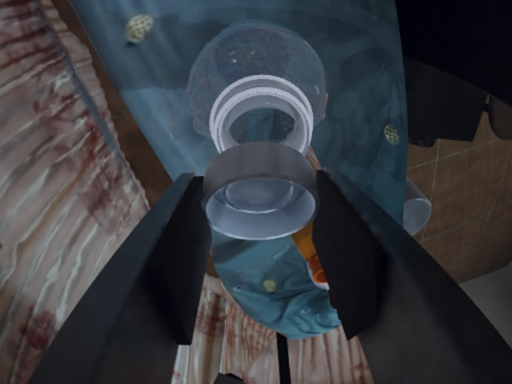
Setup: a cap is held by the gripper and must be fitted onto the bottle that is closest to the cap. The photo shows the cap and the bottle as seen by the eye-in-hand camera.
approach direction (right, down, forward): [-0.04, -0.62, 0.78]
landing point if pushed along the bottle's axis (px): (257, 163)
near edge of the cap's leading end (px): (253, 139)
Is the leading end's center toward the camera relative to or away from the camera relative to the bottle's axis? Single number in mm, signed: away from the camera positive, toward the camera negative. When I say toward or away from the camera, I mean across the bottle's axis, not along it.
7
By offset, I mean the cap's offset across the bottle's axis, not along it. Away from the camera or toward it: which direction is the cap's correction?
Toward the camera.
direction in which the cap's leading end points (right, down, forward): [-0.04, -0.79, 0.61]
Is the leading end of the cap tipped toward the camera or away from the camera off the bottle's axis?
toward
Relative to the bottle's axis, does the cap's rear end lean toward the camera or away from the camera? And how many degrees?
away, 14 degrees
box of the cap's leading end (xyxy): [204, 138, 312, 210]
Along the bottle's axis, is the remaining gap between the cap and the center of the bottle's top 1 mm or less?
no
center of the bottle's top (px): (264, 144)
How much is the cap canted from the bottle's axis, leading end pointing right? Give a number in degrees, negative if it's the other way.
1
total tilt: 14 degrees
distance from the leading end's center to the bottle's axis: 8 mm
